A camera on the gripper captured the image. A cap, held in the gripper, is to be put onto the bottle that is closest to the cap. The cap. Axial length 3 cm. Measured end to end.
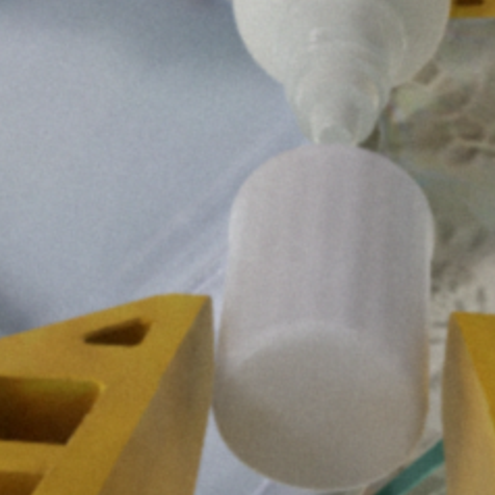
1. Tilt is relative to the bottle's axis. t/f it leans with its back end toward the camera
true
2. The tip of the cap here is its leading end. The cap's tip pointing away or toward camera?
away
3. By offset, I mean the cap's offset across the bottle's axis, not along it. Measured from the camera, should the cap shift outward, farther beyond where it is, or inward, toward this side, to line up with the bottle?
Outward
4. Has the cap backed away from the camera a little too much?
No
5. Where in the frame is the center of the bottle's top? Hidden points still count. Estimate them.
[335, 138]
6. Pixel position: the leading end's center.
[331, 230]
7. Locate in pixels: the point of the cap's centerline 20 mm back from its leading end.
[323, 341]
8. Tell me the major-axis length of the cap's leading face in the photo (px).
203
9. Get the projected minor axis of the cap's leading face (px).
171
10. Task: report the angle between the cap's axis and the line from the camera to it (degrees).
33.7
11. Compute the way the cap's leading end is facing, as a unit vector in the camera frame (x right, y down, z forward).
[0.06, -0.39, 0.92]
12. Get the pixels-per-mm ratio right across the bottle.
6.5
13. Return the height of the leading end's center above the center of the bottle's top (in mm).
30.1
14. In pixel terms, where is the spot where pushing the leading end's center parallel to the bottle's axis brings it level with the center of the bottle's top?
[339, 105]
